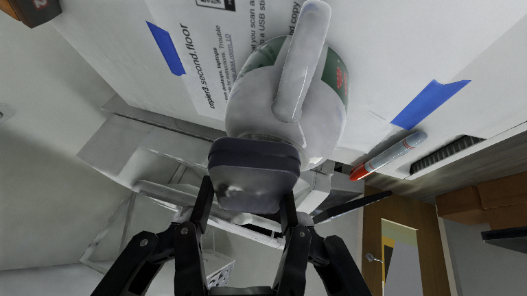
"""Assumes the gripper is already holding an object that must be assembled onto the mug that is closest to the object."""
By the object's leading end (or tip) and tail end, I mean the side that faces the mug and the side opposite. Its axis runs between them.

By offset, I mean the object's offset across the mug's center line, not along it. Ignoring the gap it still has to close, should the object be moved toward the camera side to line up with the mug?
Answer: Yes

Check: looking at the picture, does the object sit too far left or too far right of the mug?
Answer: Too far left

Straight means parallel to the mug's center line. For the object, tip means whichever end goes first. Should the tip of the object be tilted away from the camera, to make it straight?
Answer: No

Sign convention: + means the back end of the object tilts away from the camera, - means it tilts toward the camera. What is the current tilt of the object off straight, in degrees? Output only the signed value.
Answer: -9

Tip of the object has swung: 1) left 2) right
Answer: 1

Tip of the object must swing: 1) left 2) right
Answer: 2
